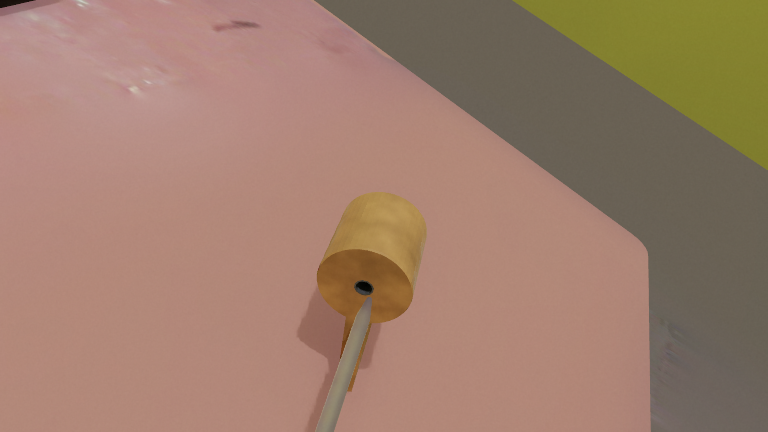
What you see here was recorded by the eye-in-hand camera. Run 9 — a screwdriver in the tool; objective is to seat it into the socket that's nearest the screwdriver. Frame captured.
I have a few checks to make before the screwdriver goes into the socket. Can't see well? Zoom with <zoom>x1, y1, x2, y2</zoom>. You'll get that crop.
<zoom>310, 260, 430, 380</zoom>
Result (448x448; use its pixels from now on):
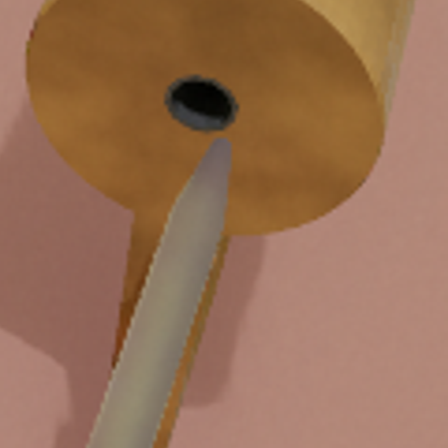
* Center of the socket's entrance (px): (201, 104)
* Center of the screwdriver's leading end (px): (222, 144)
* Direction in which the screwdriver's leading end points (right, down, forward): [0.21, -0.58, 0.79]
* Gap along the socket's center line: 3.5 mm
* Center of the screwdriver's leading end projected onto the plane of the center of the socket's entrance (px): (232, 114)
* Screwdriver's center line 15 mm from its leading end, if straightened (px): (176, 287)
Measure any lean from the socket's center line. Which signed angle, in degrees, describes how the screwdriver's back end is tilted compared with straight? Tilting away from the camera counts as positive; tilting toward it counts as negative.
+1.5°
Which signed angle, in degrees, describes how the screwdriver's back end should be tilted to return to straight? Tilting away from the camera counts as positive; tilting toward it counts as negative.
-1.5°
